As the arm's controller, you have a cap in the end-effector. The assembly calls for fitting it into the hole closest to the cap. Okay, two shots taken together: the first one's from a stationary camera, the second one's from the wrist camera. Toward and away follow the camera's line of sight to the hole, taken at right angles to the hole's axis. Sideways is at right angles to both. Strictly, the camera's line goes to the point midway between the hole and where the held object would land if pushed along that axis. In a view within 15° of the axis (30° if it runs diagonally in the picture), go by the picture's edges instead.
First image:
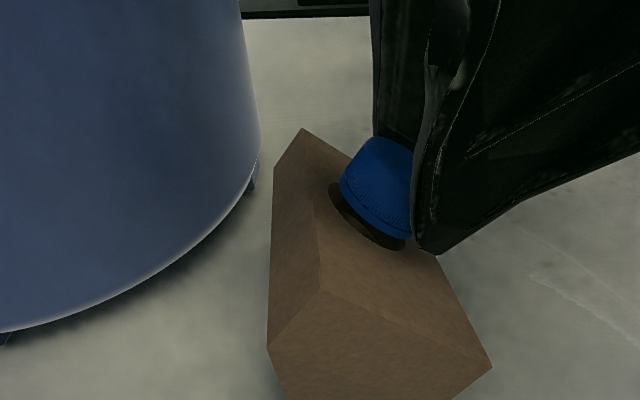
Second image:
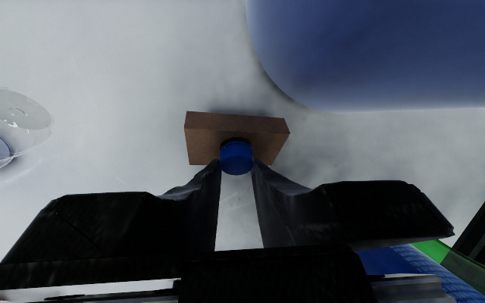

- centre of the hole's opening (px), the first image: [367, 214]
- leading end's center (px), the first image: [378, 204]
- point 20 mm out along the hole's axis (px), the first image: [409, 165]
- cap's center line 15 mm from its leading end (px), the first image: [409, 166]
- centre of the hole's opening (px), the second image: [236, 148]
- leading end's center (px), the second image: [236, 152]
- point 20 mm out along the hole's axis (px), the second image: [238, 166]
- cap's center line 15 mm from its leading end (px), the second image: [236, 166]
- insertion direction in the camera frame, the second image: [-0.11, -0.79, 0.61]
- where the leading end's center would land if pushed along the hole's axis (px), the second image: [236, 148]
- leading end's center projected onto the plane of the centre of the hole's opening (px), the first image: [368, 215]

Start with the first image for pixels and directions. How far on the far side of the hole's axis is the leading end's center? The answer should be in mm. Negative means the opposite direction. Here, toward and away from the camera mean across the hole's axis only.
0

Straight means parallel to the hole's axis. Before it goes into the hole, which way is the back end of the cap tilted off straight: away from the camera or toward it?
The back end is tilted 5° toward the camera.

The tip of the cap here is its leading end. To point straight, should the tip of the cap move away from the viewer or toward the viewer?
toward

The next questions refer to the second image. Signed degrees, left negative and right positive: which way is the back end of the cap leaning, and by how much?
-3°

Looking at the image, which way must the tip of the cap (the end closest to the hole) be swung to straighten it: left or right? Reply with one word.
left
